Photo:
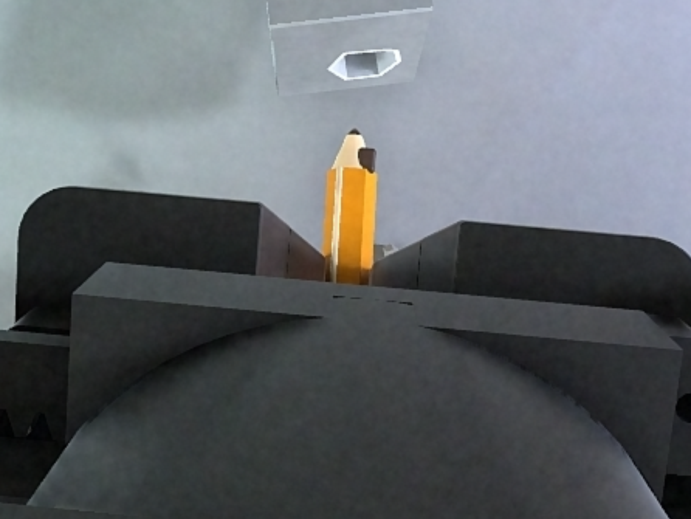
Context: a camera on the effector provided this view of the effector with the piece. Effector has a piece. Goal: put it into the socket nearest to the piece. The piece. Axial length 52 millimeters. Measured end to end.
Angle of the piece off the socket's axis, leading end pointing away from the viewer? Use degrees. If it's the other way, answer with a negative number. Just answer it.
-4
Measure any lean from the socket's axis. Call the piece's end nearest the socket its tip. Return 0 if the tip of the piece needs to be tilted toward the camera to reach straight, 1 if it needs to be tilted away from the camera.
1
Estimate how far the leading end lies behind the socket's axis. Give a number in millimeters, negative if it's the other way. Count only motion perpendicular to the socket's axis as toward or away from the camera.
4.5
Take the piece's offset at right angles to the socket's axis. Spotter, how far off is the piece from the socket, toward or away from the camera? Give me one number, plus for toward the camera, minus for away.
-4.5 mm
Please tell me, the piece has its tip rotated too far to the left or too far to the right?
Too far to the right.
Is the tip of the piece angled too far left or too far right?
Too far right
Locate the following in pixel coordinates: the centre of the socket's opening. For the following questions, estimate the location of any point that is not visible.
(365,64)
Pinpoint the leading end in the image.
(355,124)
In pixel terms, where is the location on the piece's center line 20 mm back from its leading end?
(349,220)
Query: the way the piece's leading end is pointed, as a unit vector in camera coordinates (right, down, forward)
[0.07, -0.97, 0.22]
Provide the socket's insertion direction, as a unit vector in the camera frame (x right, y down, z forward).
[-0.12, -0.94, 0.31]
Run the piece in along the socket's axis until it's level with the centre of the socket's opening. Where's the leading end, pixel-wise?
(348,75)
